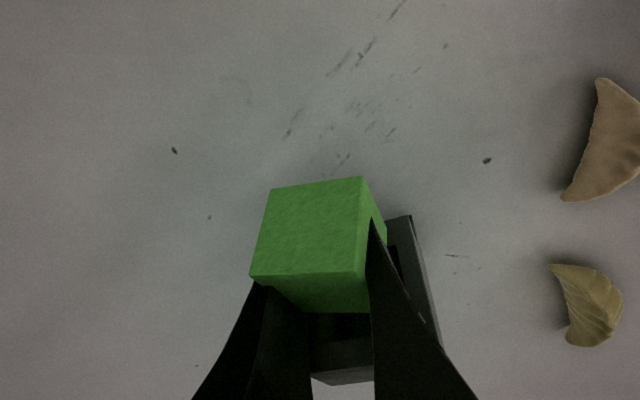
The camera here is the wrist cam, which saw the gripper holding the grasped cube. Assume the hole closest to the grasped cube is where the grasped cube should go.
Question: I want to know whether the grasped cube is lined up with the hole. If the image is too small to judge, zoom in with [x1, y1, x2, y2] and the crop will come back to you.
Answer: [270, 200, 470, 400]
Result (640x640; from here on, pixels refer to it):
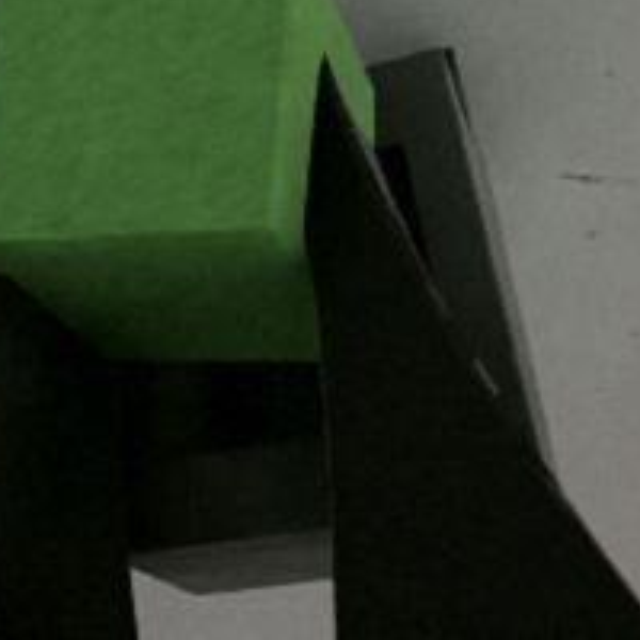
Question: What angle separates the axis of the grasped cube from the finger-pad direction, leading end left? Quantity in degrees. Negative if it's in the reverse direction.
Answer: 0
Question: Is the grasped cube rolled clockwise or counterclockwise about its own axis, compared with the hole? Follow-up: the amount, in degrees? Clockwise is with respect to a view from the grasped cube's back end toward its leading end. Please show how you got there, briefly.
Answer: Across its leading end, its midline runs from (102, 228) to (374, 216)
Matched to the hole, that would run from (100, 251) to (372, 192)
So it's rolled about 10° clockwise
=> clockwise, 10°
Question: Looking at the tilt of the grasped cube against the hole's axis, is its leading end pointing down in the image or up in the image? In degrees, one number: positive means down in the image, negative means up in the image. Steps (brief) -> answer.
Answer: Leading end at (231, 223)
30 mm back along its center line: (133, 96)
If it were straight, that would be at (134, 100)
The difference has a component of 4.7 px up in the image
At about 8.71 px/mm, that's 4.7 / 8.71 = 0.5 mm
Its back end leans asin(0.5 / 30) = 1° that way, so its leading end points down in the image
=> 1
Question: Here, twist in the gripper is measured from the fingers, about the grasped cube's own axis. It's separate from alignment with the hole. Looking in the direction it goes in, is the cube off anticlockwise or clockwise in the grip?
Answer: clockwise
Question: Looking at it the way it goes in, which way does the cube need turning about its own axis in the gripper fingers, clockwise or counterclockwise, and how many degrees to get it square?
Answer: 10° counterclockwise
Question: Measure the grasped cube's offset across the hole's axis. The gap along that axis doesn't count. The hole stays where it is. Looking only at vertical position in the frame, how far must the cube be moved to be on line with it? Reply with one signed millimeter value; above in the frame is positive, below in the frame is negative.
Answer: -5.1 mm
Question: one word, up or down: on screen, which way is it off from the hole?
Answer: up
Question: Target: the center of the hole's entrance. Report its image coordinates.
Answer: (287, 294)
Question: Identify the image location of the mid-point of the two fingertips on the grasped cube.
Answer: (180, 90)
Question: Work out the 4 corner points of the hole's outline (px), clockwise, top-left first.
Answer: (149, 199), (403, 141), (459, 412), (161, 459)
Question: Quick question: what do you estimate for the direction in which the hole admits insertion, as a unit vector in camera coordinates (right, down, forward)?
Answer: [0.37, 0.55, 0.75]
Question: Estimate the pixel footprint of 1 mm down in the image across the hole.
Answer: 7.9
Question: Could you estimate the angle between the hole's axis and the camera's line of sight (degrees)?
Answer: 26°
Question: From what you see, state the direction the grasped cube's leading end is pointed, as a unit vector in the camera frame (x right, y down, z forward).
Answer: [0.37, 0.57, 0.74]
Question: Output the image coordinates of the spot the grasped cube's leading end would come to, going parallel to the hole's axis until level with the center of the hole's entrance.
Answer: (259, 258)
